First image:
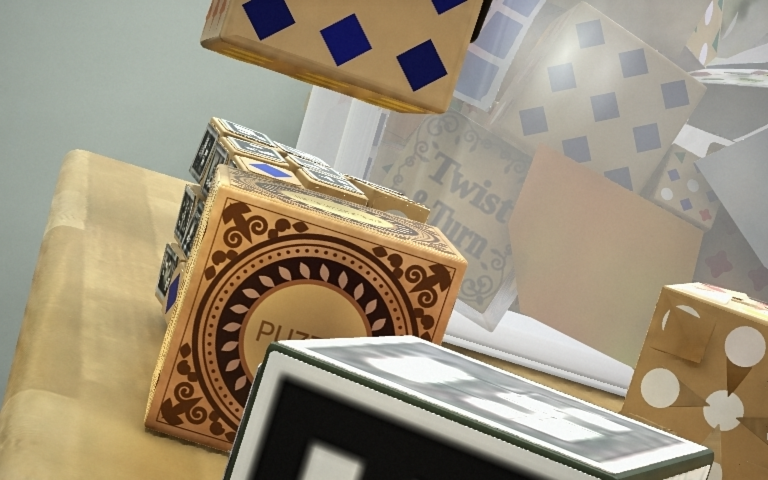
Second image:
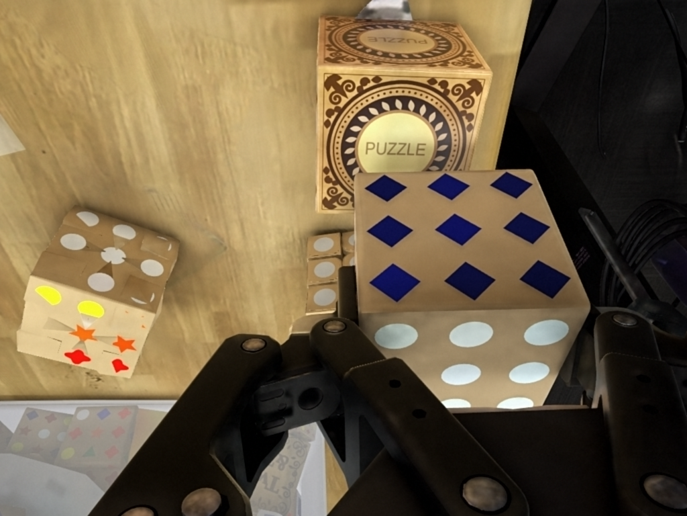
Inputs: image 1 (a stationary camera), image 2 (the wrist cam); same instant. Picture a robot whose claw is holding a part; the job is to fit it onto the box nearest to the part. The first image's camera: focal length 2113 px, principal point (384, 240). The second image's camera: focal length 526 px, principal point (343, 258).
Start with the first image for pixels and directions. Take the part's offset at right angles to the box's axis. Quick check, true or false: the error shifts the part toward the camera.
False
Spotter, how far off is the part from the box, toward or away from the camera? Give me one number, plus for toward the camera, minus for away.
-16.4 mm
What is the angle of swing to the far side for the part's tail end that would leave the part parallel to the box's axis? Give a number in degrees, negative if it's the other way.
-5
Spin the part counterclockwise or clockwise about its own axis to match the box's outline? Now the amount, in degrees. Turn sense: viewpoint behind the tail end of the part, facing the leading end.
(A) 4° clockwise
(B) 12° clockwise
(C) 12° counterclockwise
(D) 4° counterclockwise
A
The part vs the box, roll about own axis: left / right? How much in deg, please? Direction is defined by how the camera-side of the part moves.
right, 4°
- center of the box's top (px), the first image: (337, 207)
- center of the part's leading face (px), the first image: (316, 80)
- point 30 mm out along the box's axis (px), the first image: (375, 85)
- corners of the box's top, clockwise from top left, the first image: (216, 158), (440, 227), (471, 261), (218, 183)
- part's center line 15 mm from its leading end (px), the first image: (335, 21)
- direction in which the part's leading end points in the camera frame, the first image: [-0.31, 0.95, 0.01]
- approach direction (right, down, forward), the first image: [-0.30, 0.95, 0.10]
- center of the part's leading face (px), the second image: (434, 233)
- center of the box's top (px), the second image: (396, 149)
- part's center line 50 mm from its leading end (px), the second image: (457, 355)
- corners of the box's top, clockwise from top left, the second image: (315, 65), (495, 70), (461, 217), (315, 215)
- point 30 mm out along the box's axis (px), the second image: (406, 197)
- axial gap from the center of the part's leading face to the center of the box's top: 26.2 mm
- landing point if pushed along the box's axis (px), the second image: (423, 190)
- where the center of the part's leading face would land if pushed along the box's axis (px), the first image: (283, 184)
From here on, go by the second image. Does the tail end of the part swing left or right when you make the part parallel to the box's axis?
right
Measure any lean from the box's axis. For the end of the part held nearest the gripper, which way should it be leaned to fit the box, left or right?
right
